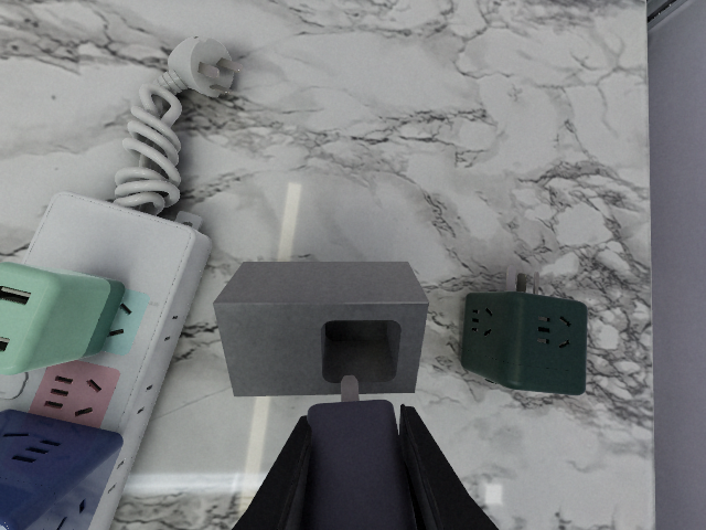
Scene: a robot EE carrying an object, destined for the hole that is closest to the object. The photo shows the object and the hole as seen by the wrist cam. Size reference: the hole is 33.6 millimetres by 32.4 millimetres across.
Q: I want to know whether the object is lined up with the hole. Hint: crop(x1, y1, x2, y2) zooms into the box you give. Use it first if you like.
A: crop(220, 200, 550, 530)
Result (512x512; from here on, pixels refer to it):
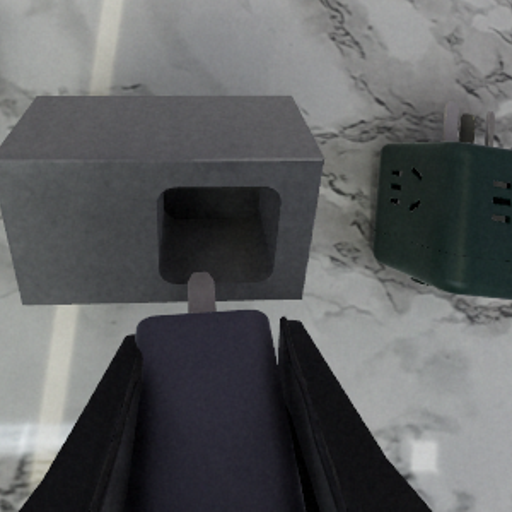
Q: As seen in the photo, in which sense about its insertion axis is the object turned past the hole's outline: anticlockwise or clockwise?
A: anticlockwise
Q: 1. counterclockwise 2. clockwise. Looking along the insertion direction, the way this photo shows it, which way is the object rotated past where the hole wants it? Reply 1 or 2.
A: 1
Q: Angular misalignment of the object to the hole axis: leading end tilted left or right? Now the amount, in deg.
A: 0°
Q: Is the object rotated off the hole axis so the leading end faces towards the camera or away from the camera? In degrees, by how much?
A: Towards, 4°
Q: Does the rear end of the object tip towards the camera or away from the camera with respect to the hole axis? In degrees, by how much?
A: Away, 4°
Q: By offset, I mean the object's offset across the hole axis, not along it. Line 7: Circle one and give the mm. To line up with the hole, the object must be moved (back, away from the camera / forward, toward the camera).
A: Forward, toward the camera, 6.2 mm
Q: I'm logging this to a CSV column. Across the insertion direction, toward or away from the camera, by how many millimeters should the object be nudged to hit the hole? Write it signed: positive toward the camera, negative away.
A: 6.2
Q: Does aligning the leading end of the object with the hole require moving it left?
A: No
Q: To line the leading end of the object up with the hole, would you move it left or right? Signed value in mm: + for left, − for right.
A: -5.2
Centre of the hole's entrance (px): x=217, y=238
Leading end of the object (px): x=201, y=291
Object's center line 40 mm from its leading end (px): x=211, y=491
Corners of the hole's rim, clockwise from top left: x=155, y=187, x=283, y=186, x=272, y=282, x=159, y=284
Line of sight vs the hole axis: 43°
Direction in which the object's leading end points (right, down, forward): [-0.05, -0.48, 0.87]
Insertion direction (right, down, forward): [-0.04, -0.43, 0.90]
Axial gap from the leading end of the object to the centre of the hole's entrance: 11.6 mm
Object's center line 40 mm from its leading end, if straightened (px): x=208, y=484
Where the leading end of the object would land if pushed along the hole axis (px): x=200, y=256
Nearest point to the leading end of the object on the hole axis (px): x=221, y=271
